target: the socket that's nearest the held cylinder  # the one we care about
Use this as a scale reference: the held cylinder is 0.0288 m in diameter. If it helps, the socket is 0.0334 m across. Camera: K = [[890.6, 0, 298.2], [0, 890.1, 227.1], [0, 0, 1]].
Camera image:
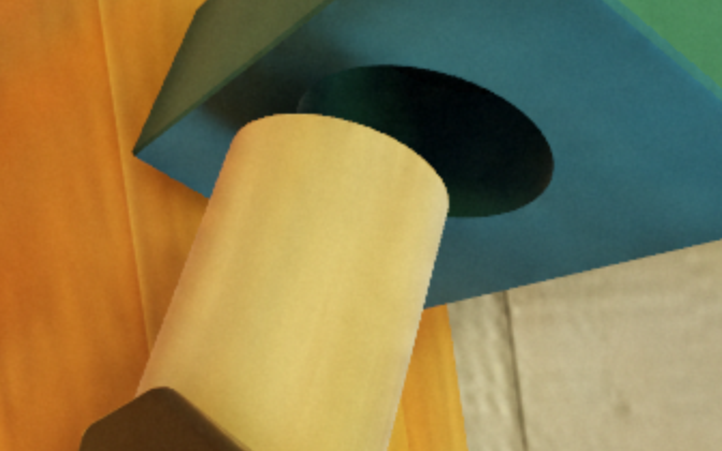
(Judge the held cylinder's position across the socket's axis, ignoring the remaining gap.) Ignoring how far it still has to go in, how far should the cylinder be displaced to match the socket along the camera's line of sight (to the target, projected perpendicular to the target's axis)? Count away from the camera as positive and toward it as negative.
-2 mm
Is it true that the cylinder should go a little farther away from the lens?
No
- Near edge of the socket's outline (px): (449, 74)
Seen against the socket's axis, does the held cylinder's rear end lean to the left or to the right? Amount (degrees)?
Right, 1°
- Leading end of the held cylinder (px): (338, 176)
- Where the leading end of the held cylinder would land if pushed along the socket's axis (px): (351, 139)
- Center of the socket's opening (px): (420, 149)
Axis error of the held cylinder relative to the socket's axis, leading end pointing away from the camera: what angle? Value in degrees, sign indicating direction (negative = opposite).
-1
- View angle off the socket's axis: 58°
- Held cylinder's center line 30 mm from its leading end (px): (269, 397)
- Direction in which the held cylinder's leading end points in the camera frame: [0.29, -0.87, 0.41]
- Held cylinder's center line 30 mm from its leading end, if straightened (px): (267, 395)
